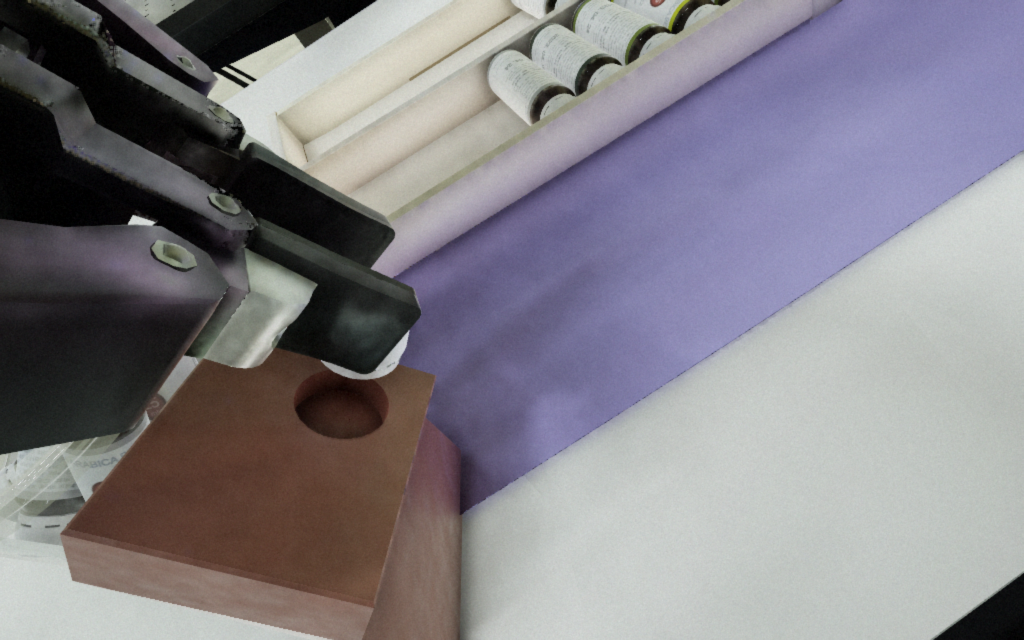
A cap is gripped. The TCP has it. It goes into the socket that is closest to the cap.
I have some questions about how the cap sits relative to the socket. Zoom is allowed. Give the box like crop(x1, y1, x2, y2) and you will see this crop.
crop(230, 270, 450, 490)
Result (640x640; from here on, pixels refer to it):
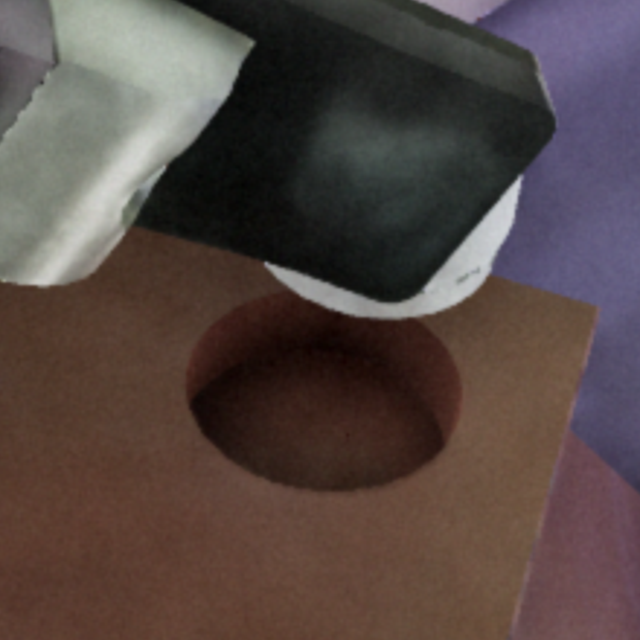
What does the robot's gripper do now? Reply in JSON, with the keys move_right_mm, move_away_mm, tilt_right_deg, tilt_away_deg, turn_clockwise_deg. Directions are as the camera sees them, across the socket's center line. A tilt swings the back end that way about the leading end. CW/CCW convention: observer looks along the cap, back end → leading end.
{"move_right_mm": -1.3, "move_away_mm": -9.2, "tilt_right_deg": 1, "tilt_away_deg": 0, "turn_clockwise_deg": 0}
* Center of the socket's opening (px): (328, 384)
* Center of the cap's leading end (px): (377, 234)
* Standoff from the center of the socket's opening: 10 mm
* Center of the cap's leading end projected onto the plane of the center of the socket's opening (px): (359, 312)
